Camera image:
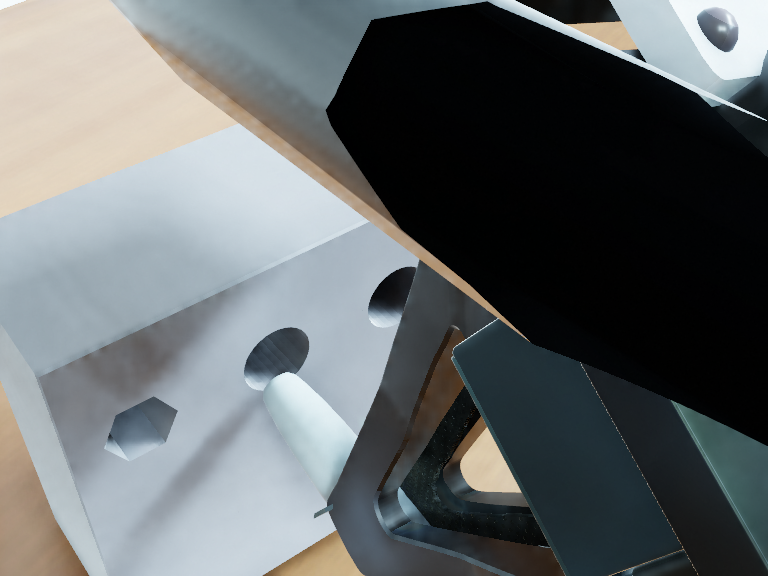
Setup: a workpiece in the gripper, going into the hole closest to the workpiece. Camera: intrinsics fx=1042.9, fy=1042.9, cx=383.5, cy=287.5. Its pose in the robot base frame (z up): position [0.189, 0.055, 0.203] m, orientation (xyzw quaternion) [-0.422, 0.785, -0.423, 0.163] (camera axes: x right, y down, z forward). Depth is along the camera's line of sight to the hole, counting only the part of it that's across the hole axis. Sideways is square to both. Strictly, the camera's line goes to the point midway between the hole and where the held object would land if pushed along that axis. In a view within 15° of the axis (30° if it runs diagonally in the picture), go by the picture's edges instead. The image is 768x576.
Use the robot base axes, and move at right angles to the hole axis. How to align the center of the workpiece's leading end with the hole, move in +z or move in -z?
+z

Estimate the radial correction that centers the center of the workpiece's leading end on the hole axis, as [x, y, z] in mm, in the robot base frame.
[0.0, -1.9, 2.9]

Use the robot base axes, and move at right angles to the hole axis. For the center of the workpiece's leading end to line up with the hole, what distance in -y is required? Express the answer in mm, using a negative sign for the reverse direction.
+1.9

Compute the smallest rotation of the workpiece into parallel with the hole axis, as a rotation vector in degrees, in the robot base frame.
[0, 16, -5]

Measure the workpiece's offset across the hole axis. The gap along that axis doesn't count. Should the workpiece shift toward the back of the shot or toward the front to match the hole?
Toward the front

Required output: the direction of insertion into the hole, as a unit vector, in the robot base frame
[1.00, 0.00, 0.00]

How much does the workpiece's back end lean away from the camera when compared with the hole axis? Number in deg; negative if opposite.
+16

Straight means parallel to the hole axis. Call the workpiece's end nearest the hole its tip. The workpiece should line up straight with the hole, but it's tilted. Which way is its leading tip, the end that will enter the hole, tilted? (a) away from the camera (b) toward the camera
b
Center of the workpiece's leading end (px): (275, 382)
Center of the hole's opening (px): (277, 359)
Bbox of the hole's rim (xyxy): [244, 327, 309, 390]
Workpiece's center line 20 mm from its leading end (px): (336, 461)
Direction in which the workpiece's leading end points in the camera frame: [-0.61, -0.70, 0.38]
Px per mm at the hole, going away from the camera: 3.3
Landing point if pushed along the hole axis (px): (268, 373)
